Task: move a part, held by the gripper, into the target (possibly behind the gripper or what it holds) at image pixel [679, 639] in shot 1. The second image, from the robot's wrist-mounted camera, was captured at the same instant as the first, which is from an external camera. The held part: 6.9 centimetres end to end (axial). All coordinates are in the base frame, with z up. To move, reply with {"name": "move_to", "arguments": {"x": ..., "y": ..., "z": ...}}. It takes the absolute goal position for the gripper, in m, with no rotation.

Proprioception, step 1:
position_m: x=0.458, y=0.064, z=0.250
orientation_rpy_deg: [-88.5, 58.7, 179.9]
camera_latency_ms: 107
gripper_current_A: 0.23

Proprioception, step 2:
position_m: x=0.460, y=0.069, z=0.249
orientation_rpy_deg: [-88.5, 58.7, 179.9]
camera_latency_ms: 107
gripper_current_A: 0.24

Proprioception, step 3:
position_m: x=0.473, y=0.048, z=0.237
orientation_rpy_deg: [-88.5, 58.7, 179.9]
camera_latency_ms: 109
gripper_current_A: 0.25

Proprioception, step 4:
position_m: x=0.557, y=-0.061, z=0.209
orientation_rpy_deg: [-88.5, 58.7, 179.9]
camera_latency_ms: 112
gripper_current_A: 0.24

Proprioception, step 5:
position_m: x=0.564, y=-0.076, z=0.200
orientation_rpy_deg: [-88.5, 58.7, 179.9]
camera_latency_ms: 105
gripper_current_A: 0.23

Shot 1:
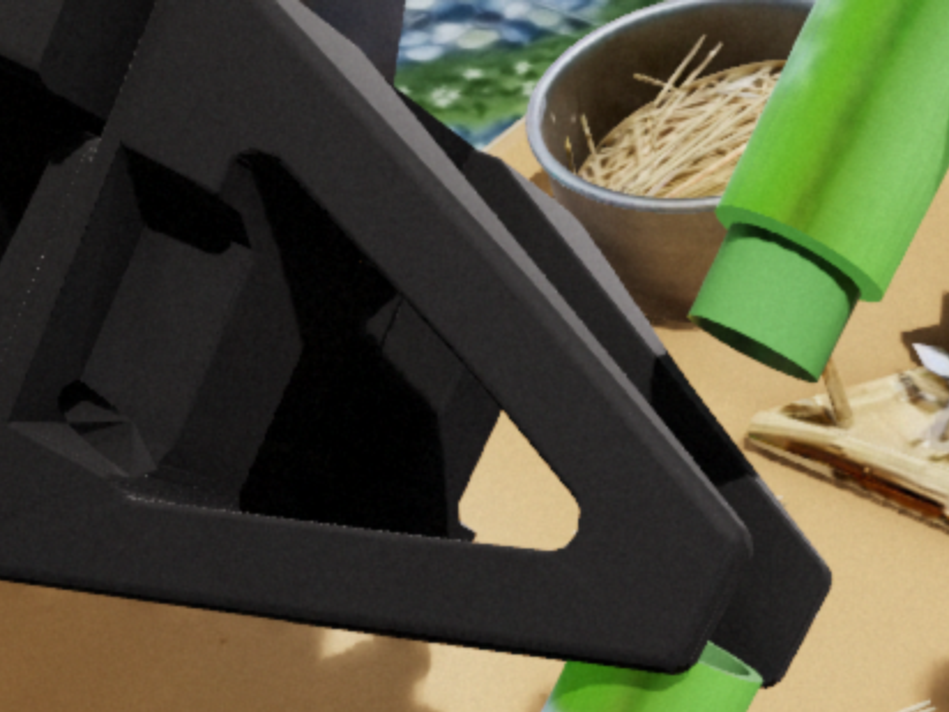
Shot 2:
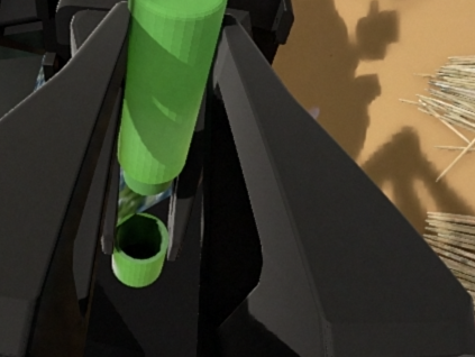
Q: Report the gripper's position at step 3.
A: x=0.473, y=0.048, z=0.237

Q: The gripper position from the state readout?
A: x=0.564, y=-0.076, z=0.200
